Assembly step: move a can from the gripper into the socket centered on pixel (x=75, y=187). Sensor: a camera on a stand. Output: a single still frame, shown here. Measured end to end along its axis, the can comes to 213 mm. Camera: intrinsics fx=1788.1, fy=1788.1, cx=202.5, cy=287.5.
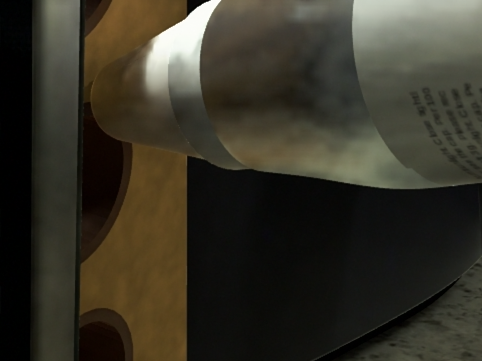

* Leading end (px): (114,101)
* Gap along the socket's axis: 4.0 mm
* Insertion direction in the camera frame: [-0.81, -0.29, 0.50]
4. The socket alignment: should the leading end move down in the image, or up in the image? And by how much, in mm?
21.3 mm down
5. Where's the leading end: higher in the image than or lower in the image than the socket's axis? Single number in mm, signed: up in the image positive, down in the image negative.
21.3
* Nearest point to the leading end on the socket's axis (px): (88,191)
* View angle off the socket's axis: 55 degrees
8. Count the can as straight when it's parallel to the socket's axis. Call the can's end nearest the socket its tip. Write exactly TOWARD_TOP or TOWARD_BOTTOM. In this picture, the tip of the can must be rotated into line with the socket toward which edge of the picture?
TOWARD_TOP
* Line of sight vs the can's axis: 43 degrees
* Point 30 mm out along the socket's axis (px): (180,222)
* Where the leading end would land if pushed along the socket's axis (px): (100,97)
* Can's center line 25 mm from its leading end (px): (191,89)
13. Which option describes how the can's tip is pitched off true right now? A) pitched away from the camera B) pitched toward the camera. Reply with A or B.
A
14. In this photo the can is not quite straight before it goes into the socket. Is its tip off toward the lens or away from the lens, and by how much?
Away from the lens, 16°
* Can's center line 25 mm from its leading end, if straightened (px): (203,128)
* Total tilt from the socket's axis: 23 degrees
